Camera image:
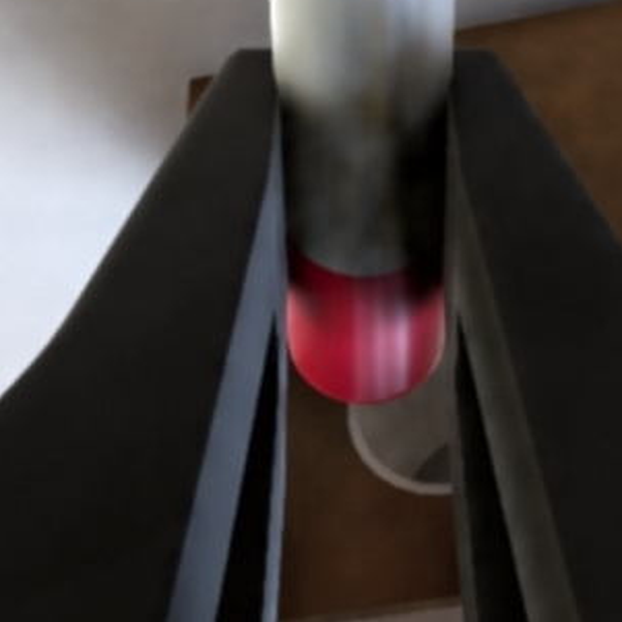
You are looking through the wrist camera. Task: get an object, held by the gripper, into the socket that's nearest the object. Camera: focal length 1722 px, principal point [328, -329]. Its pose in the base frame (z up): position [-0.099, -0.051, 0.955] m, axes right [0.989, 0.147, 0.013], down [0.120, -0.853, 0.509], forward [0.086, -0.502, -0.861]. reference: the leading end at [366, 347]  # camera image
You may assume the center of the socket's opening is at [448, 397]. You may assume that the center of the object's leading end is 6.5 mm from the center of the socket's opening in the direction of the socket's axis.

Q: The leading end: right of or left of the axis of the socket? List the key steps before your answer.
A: Leading end at [366, 347], socket at [448, 397]
Gap along the axis ≈ 6.5 mm
Pushed straight in, it lands at [388, 408]
Its miss has a component of 59.8 px left
Scale that way ≈ 14.69 px/mm
Offset = 59.8 / 14.69 = 4.1 mm
So: left
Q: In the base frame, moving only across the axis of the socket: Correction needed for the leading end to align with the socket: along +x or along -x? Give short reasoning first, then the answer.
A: Move right ≈ 4.1 mm, along [0.90, 0.38, -0.24]
Move farther from the camera ≈ -1.0 mm, along [-0.22, -0.09, -0.97]
x: 4.1 × 0.9 + -1.0 × -0.22 = 3.9 mm
So: +x
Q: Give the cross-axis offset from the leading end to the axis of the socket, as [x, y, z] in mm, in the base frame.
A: [3.9, 1.6, 0.0]
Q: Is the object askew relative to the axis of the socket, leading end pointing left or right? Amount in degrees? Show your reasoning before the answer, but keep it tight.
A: Leading end at [366, 347]
30 mm back along its center line: [362, 29]
If it were straight, that would be at [244, 18]
The difference has a component of 107.3 px right
At about 17.46 px/mm, that's 107.3 / 17.46 = 6.1 mm
Its tail end leans asin(6.1 / 30) = 12° that way, so its leading end points left
So: left, 12 degrees
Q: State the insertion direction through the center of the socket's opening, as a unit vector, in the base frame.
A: [0.39, -0.92, 0.00]
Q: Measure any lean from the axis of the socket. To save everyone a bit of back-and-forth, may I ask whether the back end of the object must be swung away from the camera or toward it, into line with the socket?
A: Away
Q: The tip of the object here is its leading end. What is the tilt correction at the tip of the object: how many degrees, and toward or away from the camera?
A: 7° toward the camera
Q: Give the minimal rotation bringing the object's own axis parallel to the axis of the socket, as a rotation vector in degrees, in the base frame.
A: [-4, -1, 13]
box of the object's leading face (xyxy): [290, 283, 440, 417]
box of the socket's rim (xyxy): [358, 318, 540, 484]
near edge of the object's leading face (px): [386, 415]
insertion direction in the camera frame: [0.25, 0.83, 0.50]
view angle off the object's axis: 34 degrees
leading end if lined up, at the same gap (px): [427, 337]
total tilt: 14 degrees
